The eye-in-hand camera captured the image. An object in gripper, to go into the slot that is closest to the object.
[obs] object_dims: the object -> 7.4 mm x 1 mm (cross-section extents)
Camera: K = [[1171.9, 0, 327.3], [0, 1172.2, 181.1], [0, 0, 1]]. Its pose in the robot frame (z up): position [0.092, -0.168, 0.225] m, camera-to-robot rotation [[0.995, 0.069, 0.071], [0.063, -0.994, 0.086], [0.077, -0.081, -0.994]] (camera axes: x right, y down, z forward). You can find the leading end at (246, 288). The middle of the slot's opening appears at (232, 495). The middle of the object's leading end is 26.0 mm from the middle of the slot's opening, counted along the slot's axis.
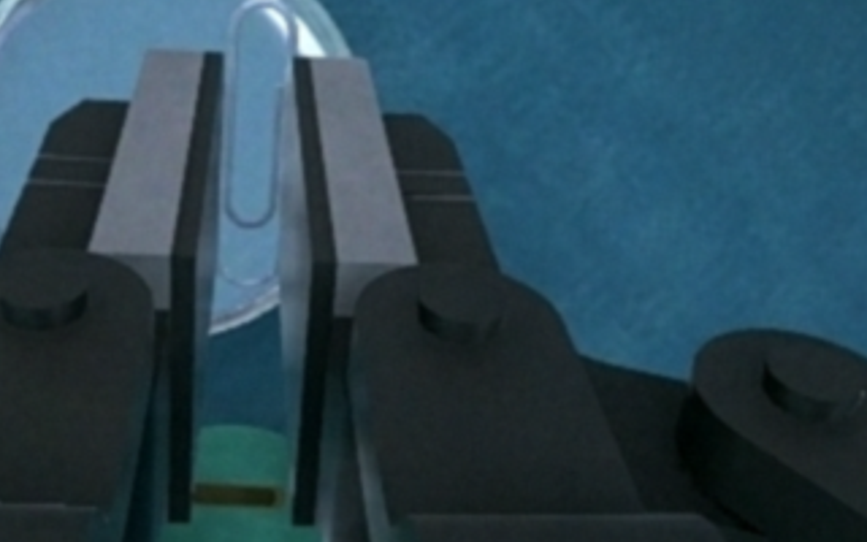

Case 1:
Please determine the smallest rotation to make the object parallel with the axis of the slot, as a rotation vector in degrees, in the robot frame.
[14, 1, -1]
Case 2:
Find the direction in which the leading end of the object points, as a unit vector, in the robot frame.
[0.02, -0.94, -0.33]
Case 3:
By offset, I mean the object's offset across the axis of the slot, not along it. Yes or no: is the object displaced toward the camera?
No
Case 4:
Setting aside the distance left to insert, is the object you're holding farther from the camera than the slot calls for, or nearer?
Farther
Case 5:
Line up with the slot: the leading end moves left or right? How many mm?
Right, 0.2 mm
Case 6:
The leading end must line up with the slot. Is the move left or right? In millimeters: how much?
Right, 0.2 mm
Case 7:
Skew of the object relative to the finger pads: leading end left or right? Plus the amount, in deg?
0.0°
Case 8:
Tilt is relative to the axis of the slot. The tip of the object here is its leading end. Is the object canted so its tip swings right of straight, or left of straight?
Right
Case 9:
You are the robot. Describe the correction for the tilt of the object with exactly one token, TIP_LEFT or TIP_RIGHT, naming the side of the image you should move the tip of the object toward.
TIP_LEFT
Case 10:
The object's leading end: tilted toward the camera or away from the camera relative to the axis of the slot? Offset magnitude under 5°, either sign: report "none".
Toward
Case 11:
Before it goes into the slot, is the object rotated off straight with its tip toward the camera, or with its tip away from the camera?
It's rotated with its tip toward the camera.
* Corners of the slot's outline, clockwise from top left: (190, 484), (275, 488), (275, 506), (188, 502)
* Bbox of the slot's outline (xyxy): [188, 484, 275, 506]
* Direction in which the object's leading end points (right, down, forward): [-0.06, 0.97, 0.25]
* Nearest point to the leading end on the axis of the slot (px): (247, 292)
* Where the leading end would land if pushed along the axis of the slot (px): (231, 491)
